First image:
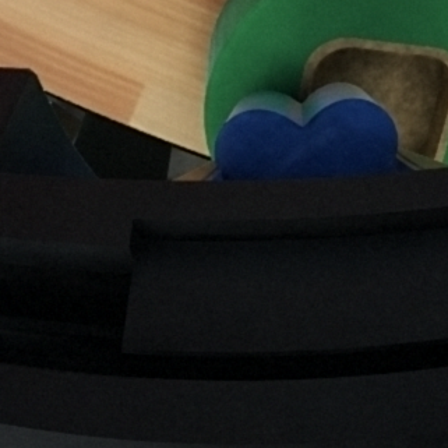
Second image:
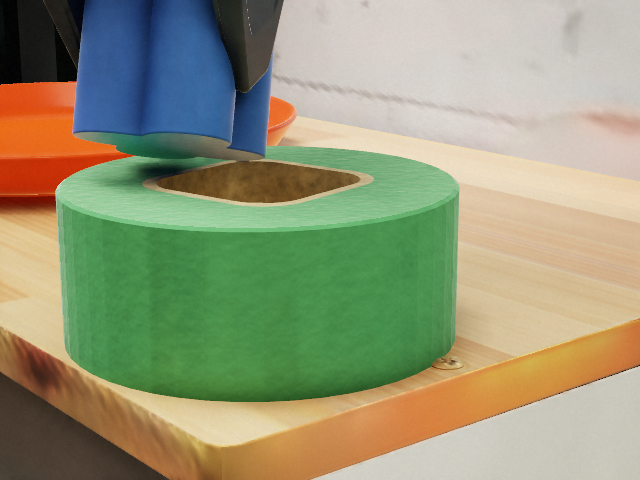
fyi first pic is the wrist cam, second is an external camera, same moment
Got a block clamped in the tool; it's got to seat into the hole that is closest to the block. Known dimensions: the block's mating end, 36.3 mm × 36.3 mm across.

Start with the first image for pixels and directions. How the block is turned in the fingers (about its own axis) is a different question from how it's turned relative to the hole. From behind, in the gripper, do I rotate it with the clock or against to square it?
with

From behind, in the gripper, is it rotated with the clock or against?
against

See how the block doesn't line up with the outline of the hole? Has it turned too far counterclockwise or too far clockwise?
counterclockwise

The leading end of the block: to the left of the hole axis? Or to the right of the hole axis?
Left

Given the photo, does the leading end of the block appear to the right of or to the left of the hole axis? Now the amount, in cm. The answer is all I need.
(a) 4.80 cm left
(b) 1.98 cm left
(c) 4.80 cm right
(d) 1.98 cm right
b

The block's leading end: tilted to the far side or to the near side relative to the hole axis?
Far side

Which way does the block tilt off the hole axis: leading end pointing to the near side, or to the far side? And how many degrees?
20° to the far side
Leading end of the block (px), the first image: (307, 156)
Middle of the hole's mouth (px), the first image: (376, 117)
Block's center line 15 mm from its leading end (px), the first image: (308, 168)
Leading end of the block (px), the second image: (170, 147)
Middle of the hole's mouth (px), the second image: (259, 180)
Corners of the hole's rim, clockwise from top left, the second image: (137, 184), (250, 158), (377, 177), (269, 207)
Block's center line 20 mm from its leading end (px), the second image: (178, 58)
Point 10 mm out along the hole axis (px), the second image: (258, 135)
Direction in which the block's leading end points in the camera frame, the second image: [-0.08, 0.99, -0.08]
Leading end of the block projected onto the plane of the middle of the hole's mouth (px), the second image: (171, 178)
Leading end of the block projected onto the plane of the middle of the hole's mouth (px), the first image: (304, 143)

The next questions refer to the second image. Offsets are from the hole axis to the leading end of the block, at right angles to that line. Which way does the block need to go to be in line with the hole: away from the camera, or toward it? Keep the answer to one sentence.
It needs to go toward the camera.

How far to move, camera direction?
4.5 mm toward the camera.
